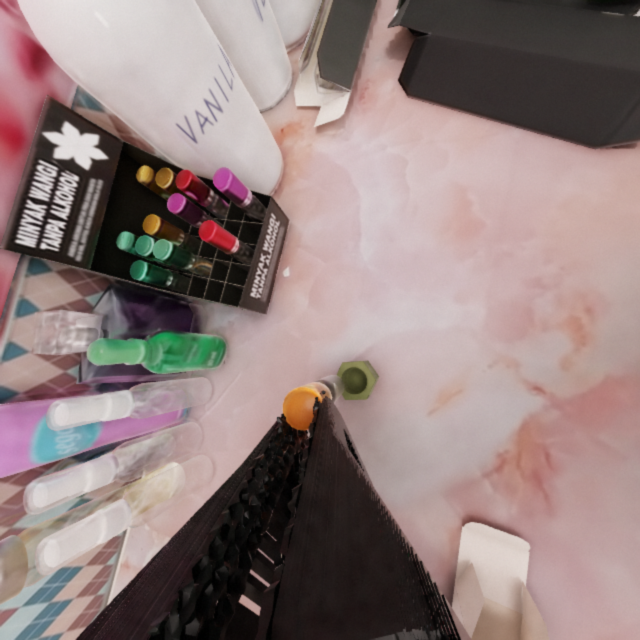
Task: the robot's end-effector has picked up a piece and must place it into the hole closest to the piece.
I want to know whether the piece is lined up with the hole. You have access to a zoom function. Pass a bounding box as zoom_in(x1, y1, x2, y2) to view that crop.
zoom_in(300, 330, 400, 430)
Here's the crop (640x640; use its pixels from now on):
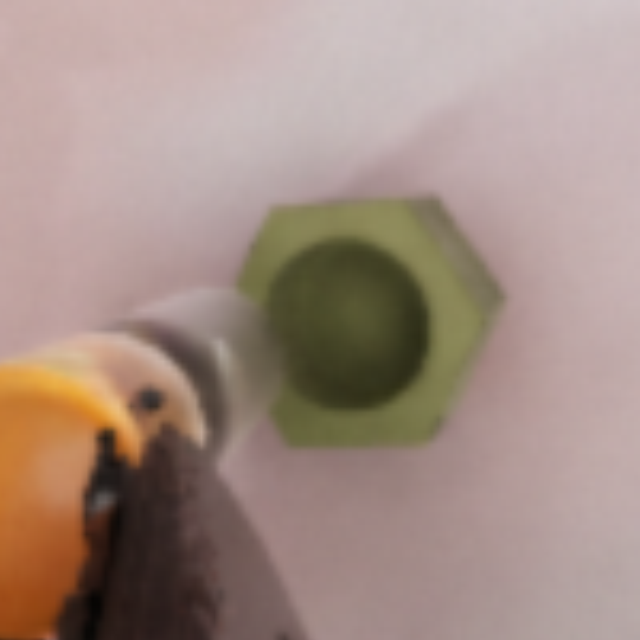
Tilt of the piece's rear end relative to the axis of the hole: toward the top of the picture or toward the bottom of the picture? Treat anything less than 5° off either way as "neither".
neither
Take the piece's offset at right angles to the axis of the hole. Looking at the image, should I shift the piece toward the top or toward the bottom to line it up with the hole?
Shift it toward the top of the image.
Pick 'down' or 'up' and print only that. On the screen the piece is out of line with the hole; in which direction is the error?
down
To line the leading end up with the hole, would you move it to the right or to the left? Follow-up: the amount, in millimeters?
13 mm right
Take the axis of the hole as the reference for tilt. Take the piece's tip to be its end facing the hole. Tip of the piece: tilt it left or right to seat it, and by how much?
Right by 6.8°
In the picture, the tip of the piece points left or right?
left
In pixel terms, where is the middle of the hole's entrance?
[345, 324]
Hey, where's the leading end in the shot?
[215, 359]
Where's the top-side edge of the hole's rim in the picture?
[343, 237]
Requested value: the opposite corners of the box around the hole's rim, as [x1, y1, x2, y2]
[263, 238, 430, 411]
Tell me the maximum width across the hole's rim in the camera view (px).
177
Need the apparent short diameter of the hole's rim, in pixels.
166
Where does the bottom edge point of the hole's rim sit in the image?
[347, 412]
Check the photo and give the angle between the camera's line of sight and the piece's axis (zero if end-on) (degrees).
10.2
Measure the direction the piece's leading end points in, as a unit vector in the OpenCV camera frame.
[0.20, 0.16, 0.97]
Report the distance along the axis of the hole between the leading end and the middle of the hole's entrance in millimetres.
Hard to tell when looking along the axis: about 8 to 29 mm. A look from the side would help.
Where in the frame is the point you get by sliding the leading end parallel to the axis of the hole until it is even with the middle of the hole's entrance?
[242, 347]
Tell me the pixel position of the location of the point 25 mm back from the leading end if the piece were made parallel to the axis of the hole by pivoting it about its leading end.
[150, 388]
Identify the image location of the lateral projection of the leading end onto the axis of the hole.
[324, 335]
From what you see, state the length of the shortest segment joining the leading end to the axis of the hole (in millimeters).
13
